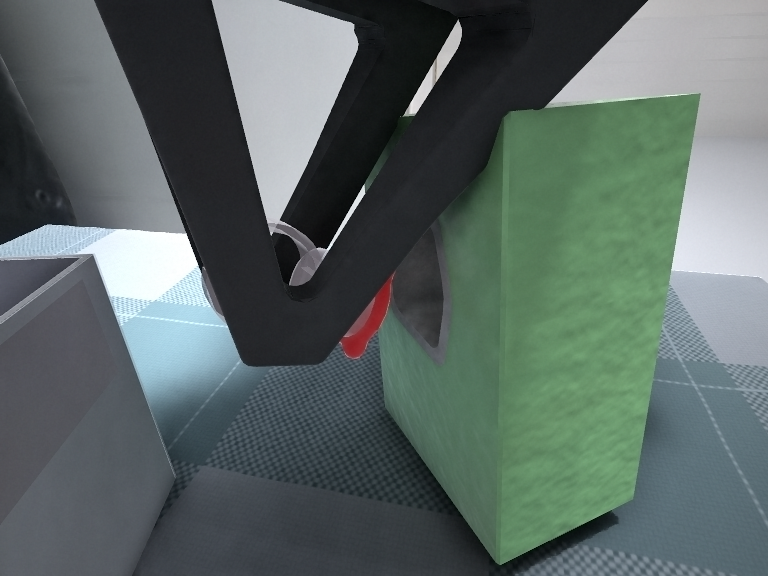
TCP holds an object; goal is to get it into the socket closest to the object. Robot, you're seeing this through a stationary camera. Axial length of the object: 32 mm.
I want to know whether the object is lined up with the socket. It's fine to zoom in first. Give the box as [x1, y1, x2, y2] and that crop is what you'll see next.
[220, 160, 520, 460]
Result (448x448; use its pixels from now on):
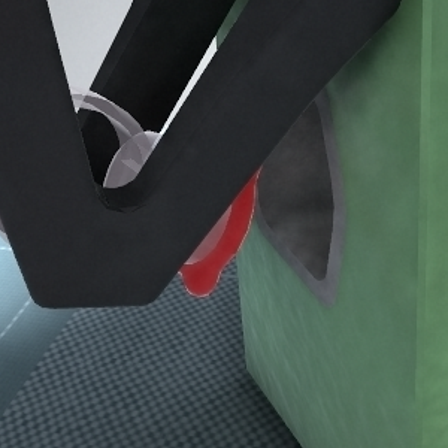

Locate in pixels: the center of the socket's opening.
[289, 176]

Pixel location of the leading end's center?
[212, 206]

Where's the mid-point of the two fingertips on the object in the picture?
[68, 262]

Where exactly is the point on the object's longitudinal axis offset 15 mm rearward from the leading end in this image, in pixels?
[117, 185]

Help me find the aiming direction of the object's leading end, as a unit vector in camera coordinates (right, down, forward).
[0.76, 0.19, 0.62]

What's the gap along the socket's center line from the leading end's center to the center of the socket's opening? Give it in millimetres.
12.6 mm

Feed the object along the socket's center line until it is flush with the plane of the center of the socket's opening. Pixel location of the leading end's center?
[294, 187]

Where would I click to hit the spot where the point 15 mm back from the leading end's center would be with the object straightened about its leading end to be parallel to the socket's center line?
[105, 231]

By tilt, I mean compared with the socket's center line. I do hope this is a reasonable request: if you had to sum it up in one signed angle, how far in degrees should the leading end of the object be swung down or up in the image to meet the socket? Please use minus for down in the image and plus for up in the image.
+21°

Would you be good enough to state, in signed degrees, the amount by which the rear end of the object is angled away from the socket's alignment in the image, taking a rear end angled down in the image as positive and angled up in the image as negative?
-21°

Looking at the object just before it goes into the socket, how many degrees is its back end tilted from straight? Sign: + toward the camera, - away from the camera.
+22°

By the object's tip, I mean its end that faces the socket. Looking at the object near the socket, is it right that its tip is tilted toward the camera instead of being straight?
No

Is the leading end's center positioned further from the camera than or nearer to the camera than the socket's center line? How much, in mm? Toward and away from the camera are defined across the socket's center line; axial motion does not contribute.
nearer, 0.8 mm

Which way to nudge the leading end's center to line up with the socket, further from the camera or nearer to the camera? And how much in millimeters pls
further, 0.8 mm
